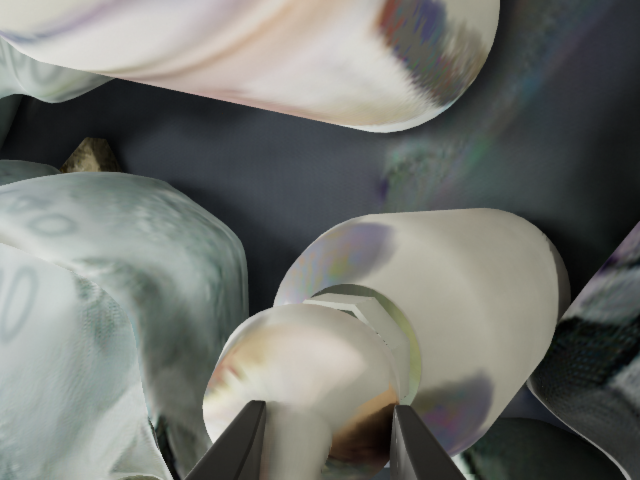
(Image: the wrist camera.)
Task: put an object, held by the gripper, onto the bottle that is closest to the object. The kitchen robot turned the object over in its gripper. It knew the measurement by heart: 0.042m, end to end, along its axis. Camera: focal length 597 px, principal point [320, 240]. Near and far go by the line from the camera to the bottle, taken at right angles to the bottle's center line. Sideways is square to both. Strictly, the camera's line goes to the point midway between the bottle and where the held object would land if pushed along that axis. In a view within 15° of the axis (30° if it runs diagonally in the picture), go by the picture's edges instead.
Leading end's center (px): [308, 378]
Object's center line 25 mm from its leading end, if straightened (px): [233, 418]
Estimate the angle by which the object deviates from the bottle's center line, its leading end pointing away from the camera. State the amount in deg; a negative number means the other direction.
8
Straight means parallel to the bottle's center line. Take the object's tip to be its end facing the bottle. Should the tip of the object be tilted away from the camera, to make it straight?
No
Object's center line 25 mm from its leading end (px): [289, 473]
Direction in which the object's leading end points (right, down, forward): [0.12, -0.43, 0.90]
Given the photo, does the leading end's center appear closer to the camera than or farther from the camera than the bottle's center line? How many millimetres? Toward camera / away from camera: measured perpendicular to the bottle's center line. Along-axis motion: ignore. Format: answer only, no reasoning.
Closer, 0.2 mm
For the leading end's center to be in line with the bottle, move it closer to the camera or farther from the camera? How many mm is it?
Farther, 0.2 mm
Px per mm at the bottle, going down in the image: 4.7
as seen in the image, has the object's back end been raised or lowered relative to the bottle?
it's been lowered.
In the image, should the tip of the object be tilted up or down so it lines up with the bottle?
down
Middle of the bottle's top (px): [328, 368]
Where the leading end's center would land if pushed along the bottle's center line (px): [329, 368]
